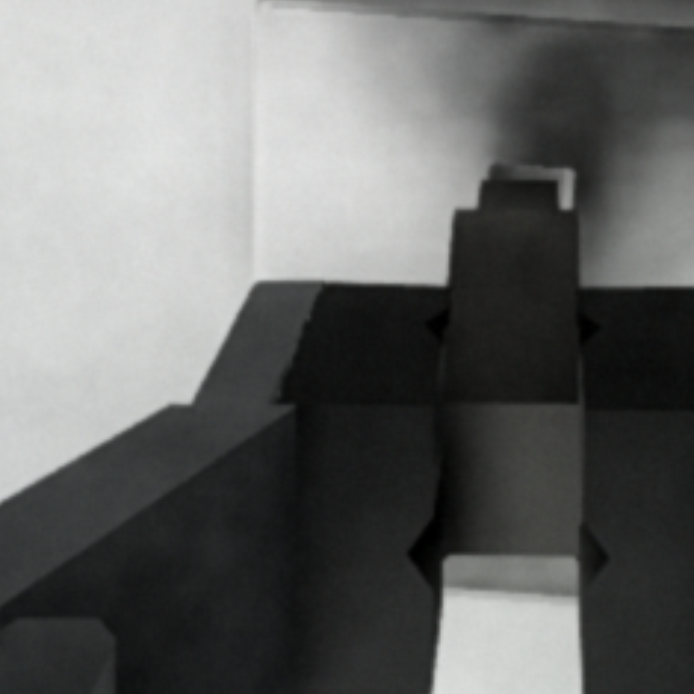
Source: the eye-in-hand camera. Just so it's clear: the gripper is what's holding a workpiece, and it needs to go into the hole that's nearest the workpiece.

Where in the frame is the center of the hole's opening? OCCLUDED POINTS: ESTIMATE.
x=525, y=259
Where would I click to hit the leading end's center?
x=519, y=285
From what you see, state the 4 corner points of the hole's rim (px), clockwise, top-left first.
x=489, y=164, x=574, y=170, x=558, y=349, x=477, y=343
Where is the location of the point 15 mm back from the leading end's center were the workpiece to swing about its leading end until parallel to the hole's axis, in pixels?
x=515, y=435
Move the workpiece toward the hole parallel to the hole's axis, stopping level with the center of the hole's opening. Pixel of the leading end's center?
x=520, y=256
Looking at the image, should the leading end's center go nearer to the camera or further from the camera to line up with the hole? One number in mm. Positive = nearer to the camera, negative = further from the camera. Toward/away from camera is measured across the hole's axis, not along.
-0.3
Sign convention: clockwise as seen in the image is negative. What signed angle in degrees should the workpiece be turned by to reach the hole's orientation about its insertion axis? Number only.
-4
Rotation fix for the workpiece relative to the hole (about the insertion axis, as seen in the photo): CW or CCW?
CW
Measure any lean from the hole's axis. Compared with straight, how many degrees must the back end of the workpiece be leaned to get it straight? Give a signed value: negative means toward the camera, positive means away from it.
+16°
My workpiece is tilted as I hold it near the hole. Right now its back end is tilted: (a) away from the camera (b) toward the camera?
b
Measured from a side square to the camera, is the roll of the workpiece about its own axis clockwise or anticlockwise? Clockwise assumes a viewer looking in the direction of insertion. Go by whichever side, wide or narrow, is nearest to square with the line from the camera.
Anticlockwise
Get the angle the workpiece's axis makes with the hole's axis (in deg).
16
